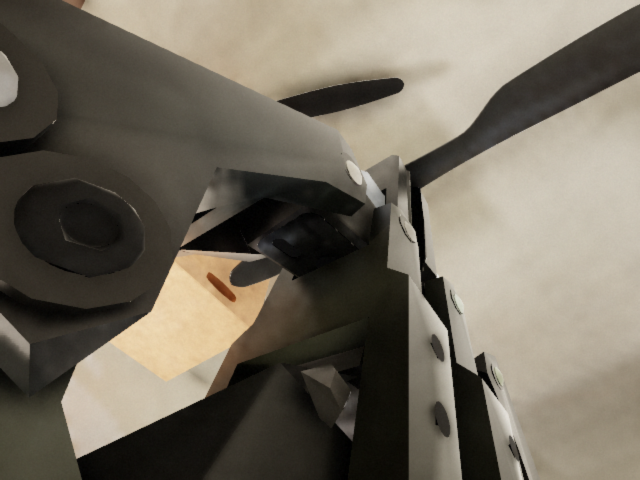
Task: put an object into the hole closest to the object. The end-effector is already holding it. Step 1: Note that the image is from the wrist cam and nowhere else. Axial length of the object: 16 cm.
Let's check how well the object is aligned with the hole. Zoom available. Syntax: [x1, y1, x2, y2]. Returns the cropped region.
[180, 220, 280, 320]
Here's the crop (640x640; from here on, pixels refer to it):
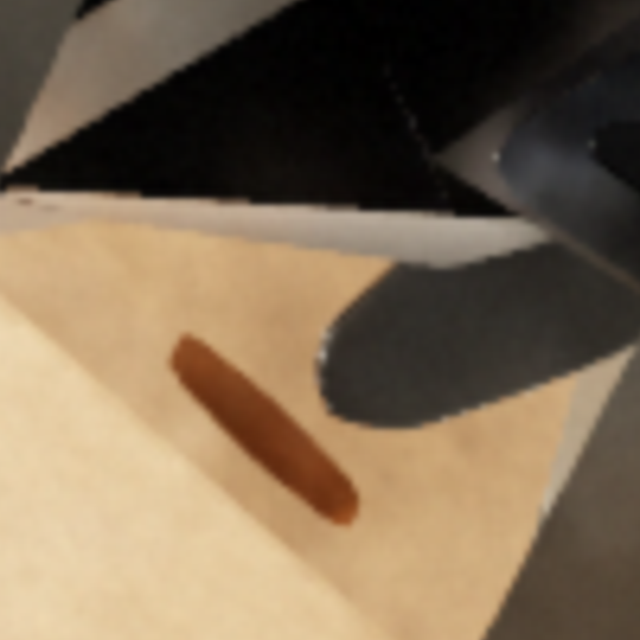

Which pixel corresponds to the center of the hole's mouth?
[267, 432]

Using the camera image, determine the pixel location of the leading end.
[332, 399]

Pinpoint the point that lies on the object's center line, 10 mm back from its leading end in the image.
[463, 322]

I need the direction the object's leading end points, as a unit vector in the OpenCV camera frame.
[-0.82, 0.48, 0.32]

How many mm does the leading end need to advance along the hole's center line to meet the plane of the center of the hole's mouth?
5.0 mm

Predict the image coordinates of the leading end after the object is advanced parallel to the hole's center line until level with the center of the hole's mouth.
[272, 437]

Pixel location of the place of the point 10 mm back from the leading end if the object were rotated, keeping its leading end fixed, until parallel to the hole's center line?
[457, 321]

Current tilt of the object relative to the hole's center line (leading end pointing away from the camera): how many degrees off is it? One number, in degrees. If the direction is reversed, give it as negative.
-3

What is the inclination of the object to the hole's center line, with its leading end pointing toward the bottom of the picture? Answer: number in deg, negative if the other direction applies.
-1
